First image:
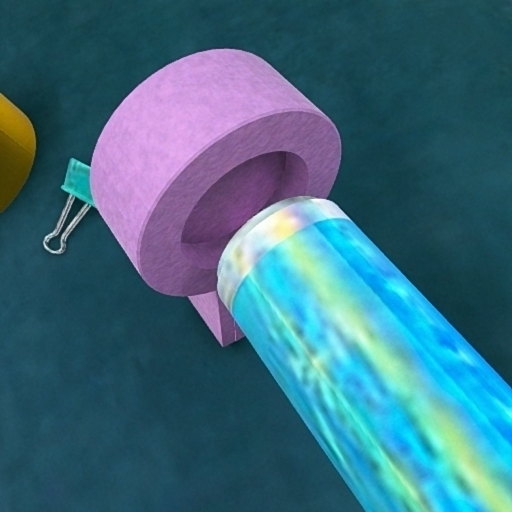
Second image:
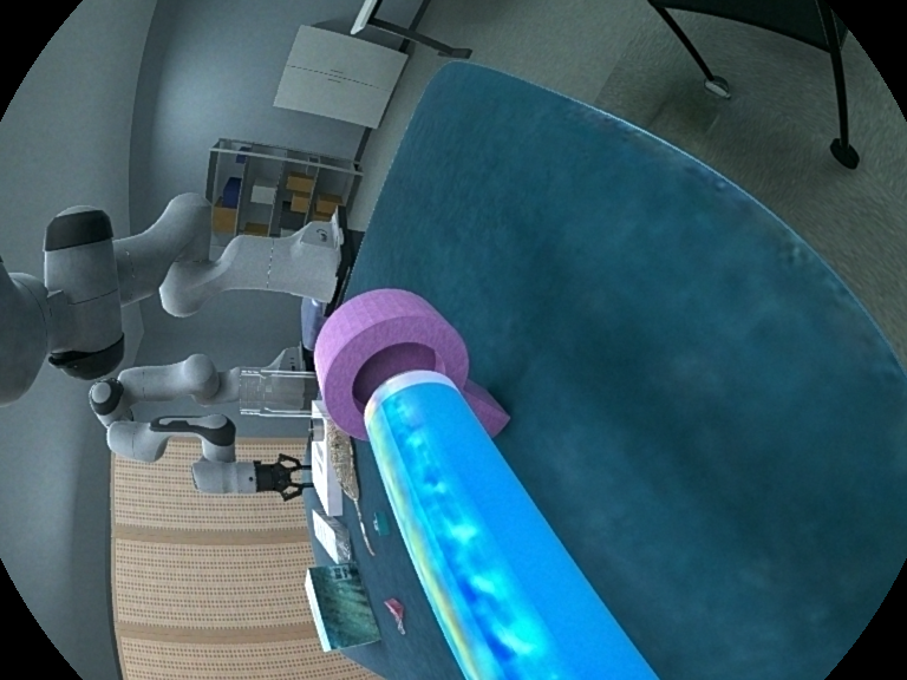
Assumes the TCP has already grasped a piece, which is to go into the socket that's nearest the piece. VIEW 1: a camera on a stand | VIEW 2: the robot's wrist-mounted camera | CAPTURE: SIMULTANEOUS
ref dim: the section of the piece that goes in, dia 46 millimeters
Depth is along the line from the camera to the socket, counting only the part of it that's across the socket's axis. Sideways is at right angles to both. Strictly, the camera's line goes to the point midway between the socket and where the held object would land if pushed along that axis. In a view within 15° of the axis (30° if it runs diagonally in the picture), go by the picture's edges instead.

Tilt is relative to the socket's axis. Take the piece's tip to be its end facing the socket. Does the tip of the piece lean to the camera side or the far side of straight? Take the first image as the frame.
It leans to the far side, by 3°.
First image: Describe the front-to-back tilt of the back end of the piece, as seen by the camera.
Leaning toward the camera
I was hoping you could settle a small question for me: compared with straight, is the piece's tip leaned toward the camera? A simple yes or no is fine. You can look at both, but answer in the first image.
No
